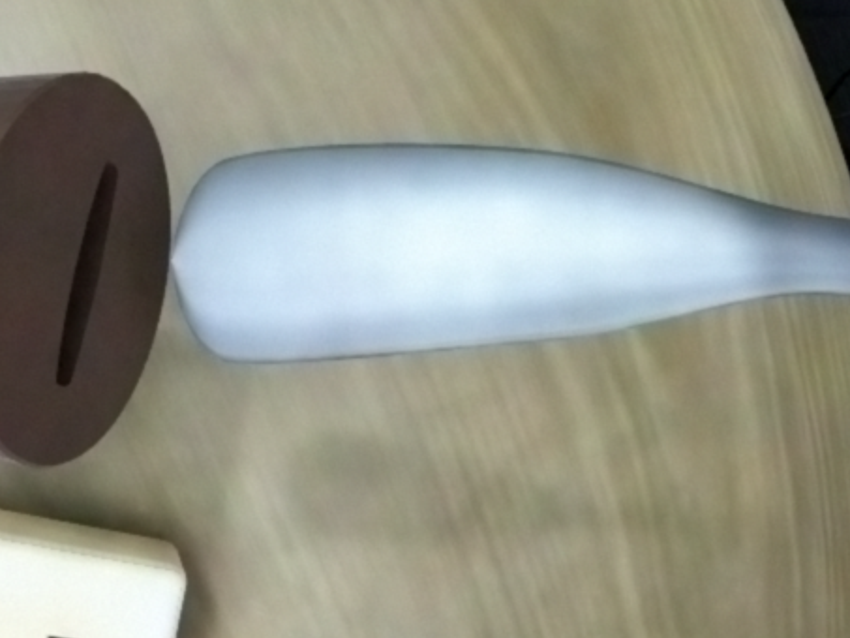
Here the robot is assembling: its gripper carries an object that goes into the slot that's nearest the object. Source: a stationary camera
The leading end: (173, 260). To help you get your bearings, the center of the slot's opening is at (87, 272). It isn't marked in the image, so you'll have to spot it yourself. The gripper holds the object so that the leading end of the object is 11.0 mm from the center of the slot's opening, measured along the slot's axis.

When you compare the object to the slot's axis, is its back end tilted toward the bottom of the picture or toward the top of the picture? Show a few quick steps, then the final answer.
Leading end at (173, 260)
50 mm back along its center line: (666, 253)
If it were straight, that would be at (668, 356)
The difference has a component of 103.0 px toward the top of the picture
At about 10.07 px/mm, that's 103.0 / 10.07 = 10.2 mm
Its back end leans asin(10.2 / 50) = 12° that way, so its leading end points toward the bottom of the picture
Answer: Up

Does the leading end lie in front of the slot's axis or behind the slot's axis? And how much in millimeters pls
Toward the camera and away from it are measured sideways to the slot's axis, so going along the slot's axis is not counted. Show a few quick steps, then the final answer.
Leading end at (173, 260), slot at (87, 272)
Gap along the axis ≈ 11.0 mm
Pushed straight in, it lands at (83, 251)
Its miss has a component of 7.1 px toward the viewer
Scale that way ≈ 4.56 px/mm
Offset = 7.1 / 4.56 = 1.6 mm
Answer: 1.6 mm in front

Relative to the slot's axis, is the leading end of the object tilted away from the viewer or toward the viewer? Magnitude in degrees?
4° toward

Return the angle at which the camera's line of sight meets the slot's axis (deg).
60
